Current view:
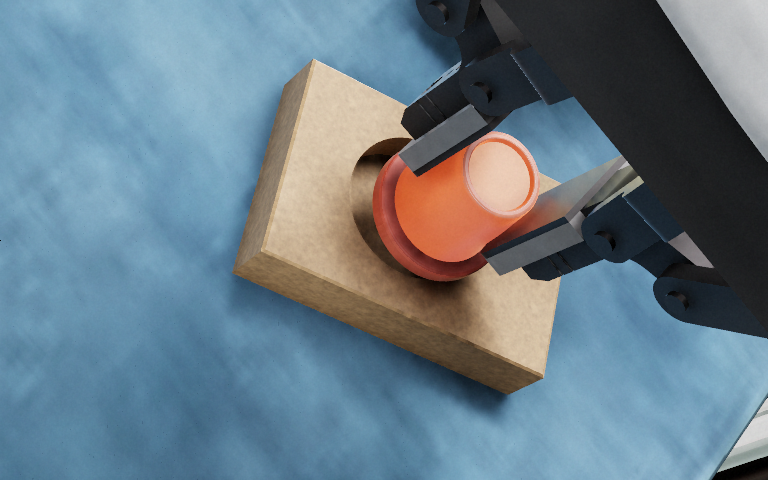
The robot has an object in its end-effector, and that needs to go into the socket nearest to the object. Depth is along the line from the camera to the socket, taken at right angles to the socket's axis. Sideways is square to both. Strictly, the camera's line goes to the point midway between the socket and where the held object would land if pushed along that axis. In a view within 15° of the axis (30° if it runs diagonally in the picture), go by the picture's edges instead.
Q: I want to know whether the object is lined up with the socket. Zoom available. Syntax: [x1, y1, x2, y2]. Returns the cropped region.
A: [330, 70, 640, 380]
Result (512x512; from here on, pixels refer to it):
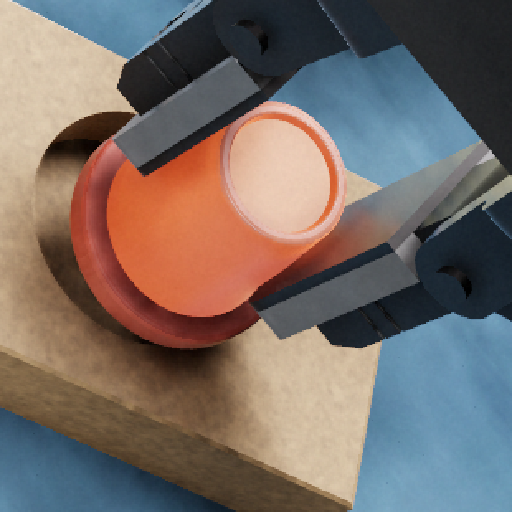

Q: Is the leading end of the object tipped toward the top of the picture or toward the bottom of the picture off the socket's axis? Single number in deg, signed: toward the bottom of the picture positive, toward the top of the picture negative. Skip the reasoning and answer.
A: -2

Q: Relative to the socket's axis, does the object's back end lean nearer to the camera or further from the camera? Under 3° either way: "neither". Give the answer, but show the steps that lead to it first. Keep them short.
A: If it were straight, the object would be seen about 38° from end-on
It's seen about 34° from end-on
Its back end leans 38 - 34 = 4° nearer to the camera, so its leading end points further from the camera
Answer: Nearer

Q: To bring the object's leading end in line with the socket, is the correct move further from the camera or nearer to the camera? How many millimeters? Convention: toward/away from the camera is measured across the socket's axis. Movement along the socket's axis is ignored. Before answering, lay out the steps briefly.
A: Leading end at (172, 236), socket at (141, 227)
Gap along the axis ≈ 3.6 mm
Pushed straight in, it lands at (159, 245)
Its miss has a component of 3.8 px further from the camera
Scale that way ≈ 5.49 px/mm
Offset = 3.8 / 5.49 = 0.7 mm
Answer: 0.7 mm nearer

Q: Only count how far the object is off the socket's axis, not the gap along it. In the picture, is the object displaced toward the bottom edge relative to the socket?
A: Yes

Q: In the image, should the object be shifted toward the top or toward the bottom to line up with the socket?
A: Toward the top

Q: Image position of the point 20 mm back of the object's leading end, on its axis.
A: (243, 196)

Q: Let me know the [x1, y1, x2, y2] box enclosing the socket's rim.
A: [32, 112, 246, 344]

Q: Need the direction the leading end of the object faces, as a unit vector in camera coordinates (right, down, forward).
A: [-0.46, 0.26, 0.85]

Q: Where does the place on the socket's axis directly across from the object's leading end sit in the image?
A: (154, 218)

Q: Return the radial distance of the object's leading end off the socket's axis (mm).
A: 3.7
